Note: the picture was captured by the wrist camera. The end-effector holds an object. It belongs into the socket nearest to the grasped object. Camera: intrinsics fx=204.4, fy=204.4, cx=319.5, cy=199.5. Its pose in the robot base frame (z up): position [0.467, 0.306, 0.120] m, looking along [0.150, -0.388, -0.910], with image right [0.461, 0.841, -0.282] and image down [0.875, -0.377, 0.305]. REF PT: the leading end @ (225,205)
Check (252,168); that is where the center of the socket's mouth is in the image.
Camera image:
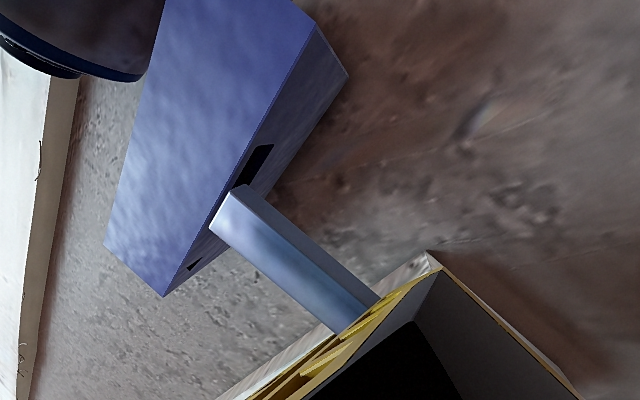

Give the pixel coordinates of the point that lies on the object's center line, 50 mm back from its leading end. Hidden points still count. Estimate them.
(349,308)
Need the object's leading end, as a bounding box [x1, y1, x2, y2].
[206, 181, 245, 228]
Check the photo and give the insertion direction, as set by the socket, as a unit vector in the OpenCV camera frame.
[-0.75, -0.66, 0.01]
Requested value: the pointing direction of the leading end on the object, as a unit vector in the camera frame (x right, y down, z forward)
[-0.76, -0.65, -0.02]
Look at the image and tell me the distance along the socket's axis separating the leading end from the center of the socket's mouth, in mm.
4.3 mm
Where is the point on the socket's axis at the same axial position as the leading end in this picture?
(261,176)
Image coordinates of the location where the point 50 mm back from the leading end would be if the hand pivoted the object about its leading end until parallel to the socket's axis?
(349,313)
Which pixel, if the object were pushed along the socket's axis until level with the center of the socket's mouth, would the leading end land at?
(215,195)
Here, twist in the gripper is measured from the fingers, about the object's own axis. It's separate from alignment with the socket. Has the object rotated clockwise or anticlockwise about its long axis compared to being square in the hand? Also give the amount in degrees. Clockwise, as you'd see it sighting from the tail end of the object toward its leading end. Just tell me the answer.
anticlockwise, 1.5 deg
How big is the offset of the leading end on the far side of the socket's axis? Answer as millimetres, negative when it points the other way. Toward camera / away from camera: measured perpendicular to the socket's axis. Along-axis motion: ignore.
-5.5
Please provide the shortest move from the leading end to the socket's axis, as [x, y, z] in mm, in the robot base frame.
[-3.2, 7.6, -12.8]
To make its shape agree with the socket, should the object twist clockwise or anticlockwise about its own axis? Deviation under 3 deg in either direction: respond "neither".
neither
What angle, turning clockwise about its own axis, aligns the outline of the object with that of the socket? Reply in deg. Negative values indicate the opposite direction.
1.0
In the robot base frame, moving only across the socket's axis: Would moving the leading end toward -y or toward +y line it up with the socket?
+y
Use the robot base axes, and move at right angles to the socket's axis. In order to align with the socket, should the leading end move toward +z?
no
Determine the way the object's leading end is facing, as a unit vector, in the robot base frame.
[-0.92, -0.39, 0.04]
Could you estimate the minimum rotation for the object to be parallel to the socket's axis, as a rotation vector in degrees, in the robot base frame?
[1, -2, 0]
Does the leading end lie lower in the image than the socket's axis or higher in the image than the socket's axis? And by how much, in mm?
lower, 14.2 mm
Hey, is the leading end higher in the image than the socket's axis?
no
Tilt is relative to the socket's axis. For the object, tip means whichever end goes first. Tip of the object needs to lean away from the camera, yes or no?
Yes
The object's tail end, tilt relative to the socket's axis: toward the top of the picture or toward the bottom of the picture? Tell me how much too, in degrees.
up, 1.2 deg
